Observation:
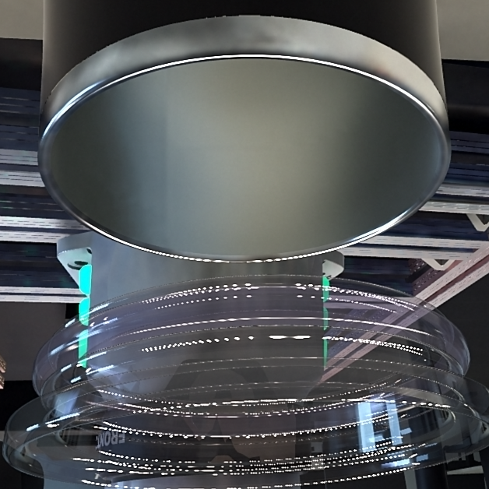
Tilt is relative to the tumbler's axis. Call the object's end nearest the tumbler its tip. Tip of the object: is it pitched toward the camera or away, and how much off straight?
Away, 5°

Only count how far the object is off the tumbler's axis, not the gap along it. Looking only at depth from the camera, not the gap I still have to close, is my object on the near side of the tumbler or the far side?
It's on the far side.

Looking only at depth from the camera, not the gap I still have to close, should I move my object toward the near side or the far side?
Toward the near side.

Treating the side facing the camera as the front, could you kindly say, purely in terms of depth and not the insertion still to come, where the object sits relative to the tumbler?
Behind it
